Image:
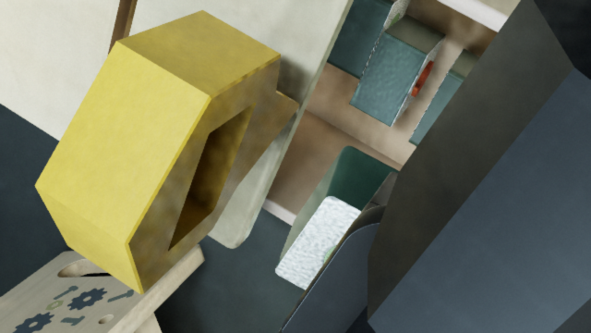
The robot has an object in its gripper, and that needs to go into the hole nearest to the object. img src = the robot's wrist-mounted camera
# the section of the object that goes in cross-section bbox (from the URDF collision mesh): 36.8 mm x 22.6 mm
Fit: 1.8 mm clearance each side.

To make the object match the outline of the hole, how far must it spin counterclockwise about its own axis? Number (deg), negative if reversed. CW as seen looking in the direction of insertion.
-9

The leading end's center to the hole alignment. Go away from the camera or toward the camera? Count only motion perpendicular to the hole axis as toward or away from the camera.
toward

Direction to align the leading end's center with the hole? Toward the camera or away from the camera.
toward

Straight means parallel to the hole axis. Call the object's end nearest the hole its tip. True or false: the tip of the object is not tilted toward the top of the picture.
True

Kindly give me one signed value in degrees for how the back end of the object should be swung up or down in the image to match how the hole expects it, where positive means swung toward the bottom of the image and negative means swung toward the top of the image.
+4°

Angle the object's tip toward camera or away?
away

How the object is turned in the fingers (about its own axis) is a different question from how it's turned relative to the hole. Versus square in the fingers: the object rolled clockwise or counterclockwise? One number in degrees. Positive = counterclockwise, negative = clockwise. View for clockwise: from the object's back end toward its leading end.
9
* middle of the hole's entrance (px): (212, 176)
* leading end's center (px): (307, 208)
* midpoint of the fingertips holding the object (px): (368, 227)
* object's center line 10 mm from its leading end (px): (339, 225)
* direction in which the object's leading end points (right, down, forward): [-0.89, -0.46, -0.07]
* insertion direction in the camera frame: [-0.85, -0.50, 0.16]
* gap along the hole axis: 26.3 mm
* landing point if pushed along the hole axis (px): (227, 160)
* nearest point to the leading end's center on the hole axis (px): (294, 226)
